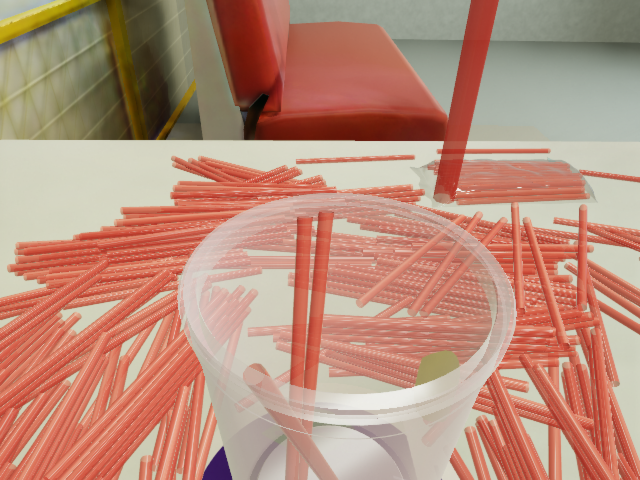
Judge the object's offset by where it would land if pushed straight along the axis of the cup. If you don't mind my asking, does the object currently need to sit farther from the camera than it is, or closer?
closer
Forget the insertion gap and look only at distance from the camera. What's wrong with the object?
Too far from the camera.
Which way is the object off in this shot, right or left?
It's off to the right.
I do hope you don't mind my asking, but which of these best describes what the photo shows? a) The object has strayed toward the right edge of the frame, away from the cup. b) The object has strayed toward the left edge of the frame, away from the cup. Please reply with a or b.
a
